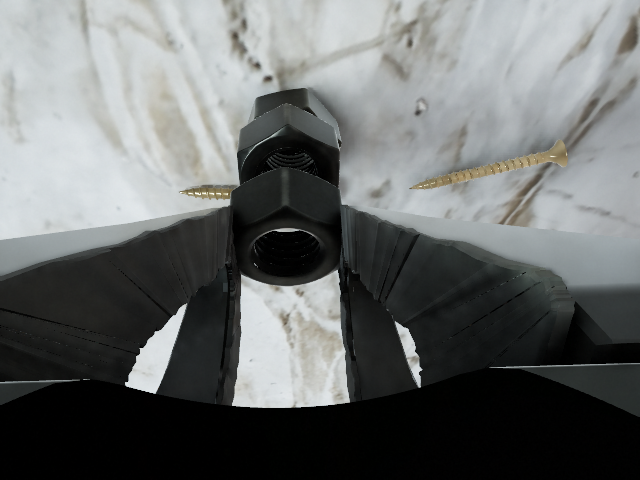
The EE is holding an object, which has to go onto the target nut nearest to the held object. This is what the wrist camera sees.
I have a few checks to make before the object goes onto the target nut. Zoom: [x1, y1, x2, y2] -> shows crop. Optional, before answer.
[180, 70, 410, 300]
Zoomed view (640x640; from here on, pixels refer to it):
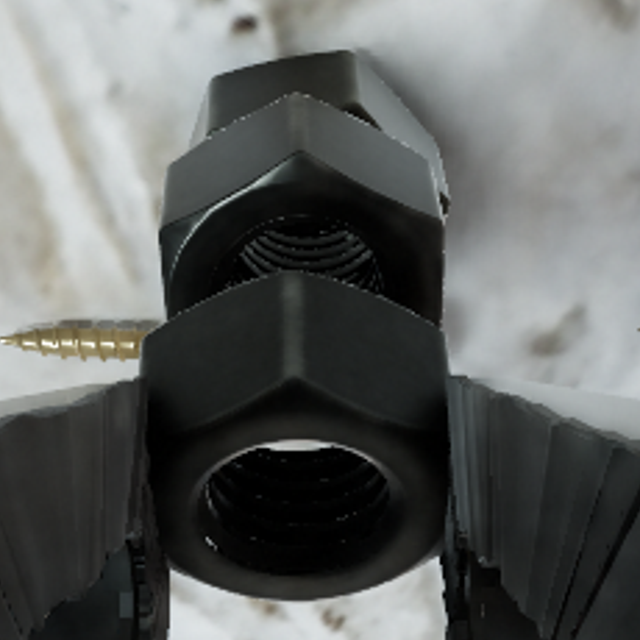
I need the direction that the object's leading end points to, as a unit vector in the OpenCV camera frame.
[-0.06, -0.76, 0.64]
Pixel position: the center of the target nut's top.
(305, 305)
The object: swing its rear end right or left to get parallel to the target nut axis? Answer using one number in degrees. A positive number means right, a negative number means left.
1
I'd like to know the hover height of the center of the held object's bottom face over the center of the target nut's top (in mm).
6.3 mm
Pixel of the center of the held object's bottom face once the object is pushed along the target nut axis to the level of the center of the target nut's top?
(294, 335)
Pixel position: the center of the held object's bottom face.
(296, 384)
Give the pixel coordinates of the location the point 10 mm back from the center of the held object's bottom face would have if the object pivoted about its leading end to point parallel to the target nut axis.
(300, 473)
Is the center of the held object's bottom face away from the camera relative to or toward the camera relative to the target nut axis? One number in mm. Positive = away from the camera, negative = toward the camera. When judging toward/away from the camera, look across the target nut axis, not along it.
2.6
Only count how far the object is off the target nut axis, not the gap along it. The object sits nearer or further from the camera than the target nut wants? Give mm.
Further, 2.6 mm.
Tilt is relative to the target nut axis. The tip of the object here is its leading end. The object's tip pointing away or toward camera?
toward
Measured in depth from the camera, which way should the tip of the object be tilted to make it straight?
Away from the camera
